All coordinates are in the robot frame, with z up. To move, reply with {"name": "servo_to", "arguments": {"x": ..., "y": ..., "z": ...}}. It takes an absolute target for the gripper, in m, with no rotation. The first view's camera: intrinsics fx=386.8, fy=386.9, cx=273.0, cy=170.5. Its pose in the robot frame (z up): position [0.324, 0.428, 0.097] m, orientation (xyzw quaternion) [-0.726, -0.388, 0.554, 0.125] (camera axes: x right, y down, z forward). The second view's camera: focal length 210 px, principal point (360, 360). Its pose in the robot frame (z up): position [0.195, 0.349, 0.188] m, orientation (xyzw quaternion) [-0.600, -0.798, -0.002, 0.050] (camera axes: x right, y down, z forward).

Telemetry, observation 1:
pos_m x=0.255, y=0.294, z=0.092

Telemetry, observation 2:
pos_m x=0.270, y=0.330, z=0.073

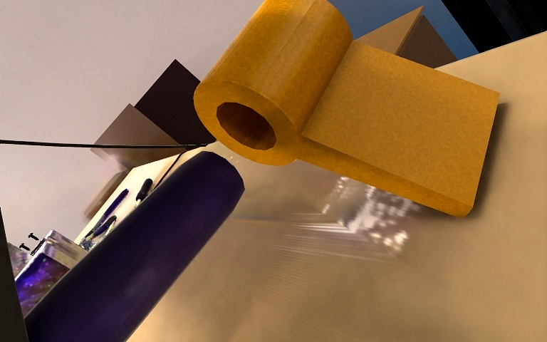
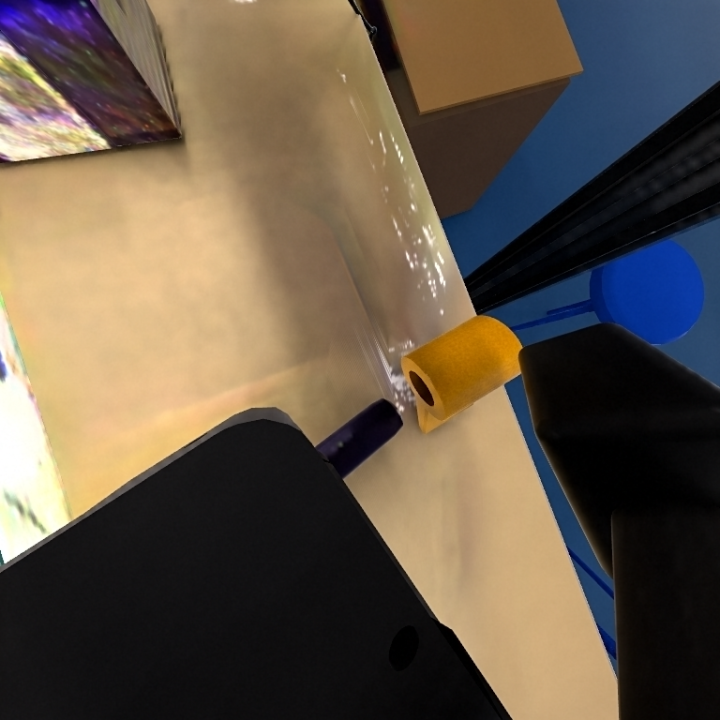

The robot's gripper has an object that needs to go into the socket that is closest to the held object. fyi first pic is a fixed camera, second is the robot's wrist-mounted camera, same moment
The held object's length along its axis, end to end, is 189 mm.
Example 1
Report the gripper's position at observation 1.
x=0.255, y=0.294, z=0.092
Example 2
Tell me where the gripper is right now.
x=0.270, y=0.330, z=0.073
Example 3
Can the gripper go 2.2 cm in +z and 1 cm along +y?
{"name": "servo_to", "arguments": {"x": 0.270, "y": 0.340, "z": 0.095}}
